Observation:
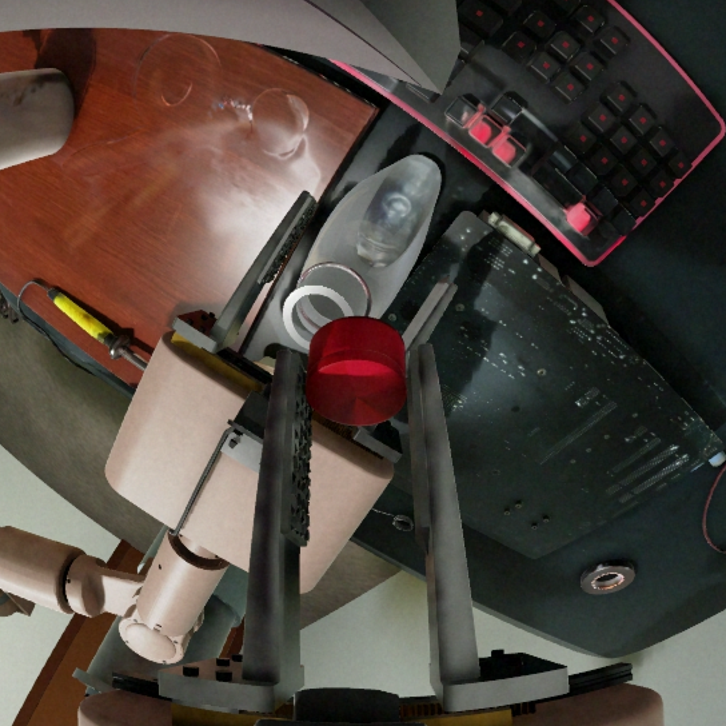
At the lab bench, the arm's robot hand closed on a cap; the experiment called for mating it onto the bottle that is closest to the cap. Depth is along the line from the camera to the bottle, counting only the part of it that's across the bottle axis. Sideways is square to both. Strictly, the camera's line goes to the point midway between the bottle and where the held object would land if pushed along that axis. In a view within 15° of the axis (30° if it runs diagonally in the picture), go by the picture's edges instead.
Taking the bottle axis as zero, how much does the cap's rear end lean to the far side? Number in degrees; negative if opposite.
7.1

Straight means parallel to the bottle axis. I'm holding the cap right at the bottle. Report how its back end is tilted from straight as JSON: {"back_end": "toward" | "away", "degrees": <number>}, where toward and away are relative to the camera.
{"back_end": "away", "degrees": 7.1}

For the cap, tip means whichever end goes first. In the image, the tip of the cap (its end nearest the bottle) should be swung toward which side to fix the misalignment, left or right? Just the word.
right

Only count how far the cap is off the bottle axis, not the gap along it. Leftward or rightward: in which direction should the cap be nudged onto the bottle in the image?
Leftward

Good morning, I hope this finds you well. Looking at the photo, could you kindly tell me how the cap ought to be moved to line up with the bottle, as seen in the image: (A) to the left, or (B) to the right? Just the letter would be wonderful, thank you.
A
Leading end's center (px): [357, 353]
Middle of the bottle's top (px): [318, 320]
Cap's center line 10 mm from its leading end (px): [357, 376]
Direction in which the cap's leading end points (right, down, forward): [-0.01, -0.74, 0.67]
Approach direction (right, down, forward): [0.19, -0.54, 0.82]
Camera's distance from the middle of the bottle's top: 14.5 cm
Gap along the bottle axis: 8 mm
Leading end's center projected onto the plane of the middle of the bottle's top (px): [363, 341]
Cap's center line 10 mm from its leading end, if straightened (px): [350, 370]
